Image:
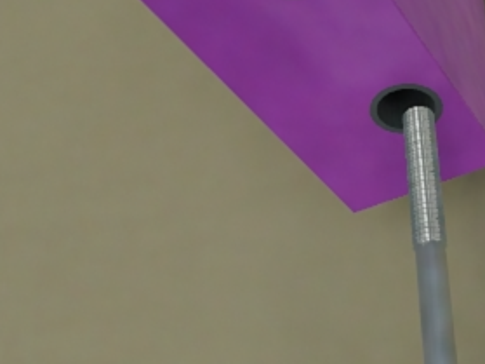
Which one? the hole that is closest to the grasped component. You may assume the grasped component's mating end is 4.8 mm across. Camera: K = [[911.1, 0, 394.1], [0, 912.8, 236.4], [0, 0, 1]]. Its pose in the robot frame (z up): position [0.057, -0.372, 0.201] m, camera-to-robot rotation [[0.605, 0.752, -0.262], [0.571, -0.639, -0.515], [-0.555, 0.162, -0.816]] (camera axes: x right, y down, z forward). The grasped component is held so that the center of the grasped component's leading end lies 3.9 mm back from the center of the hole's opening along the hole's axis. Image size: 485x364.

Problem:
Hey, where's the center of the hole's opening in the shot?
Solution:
(406, 109)
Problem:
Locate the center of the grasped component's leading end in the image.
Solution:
(418, 113)
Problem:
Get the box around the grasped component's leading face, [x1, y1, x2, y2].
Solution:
[402, 103, 433, 124]
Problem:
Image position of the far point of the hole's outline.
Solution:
(407, 129)
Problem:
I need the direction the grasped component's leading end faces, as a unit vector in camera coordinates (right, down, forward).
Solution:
[-0.05, -0.83, 0.55]
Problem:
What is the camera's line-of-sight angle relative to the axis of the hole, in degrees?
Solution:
48
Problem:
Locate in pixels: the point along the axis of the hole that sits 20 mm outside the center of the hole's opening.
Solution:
(412, 212)
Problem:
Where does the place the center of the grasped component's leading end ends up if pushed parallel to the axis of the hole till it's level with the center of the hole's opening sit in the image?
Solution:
(416, 94)
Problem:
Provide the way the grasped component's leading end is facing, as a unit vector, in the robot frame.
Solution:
[-0.80, 0.21, -0.56]
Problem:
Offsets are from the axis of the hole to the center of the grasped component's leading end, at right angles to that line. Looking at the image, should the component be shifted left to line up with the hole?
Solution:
Yes
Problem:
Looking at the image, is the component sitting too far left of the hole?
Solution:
No
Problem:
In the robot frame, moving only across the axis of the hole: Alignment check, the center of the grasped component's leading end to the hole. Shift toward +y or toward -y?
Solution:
-y
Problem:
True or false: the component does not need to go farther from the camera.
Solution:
False
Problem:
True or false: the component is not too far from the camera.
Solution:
True
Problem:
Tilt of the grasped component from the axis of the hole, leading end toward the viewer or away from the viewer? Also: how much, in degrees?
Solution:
1° toward
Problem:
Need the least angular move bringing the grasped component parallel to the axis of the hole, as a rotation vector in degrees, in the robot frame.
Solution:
[0, -1, 0]
